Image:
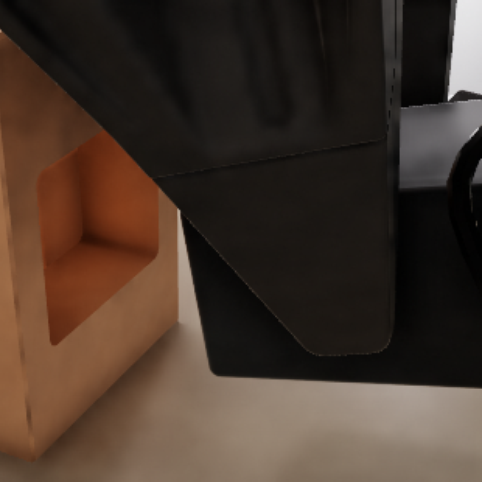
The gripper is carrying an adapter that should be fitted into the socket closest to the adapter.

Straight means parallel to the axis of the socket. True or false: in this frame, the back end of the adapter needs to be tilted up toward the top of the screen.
False
